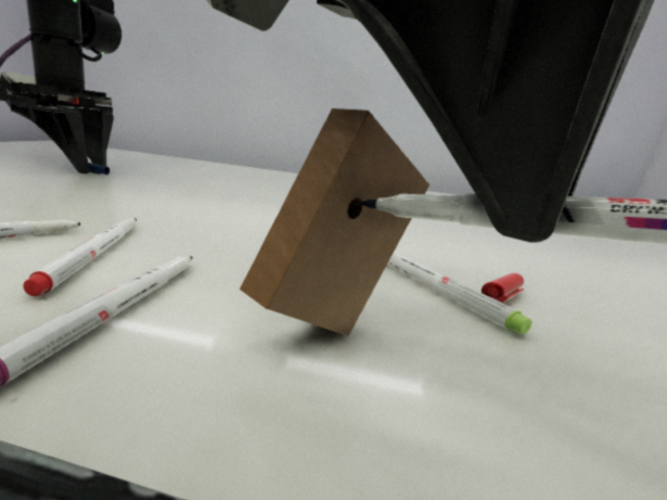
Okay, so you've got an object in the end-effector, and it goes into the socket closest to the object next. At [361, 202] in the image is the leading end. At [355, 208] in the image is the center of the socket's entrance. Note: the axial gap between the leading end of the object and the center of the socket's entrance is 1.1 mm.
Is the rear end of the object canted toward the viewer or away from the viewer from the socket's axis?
away
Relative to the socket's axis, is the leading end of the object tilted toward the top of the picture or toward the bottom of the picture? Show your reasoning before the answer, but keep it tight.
Leading end at [361, 202]
50 mm back along its center line: [517, 212]
If it were straight, that would be at [500, 243]
The difference has a component of 35.7 px toward the top of the picture
At about 3.68 px/mm, that's 35.7 / 3.68 = 9.7 mm
Its rear end leans asin(9.7 / 50) = 11° that way, so its leading end points toward the bottom of the picture
Answer: down
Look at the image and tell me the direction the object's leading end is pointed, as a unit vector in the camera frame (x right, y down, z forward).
[-0.74, -0.17, 0.66]
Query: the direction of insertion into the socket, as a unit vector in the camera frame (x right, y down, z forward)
[-0.58, -0.35, 0.73]
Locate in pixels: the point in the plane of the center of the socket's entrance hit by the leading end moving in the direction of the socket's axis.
[359, 202]
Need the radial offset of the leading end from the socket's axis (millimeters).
2.8
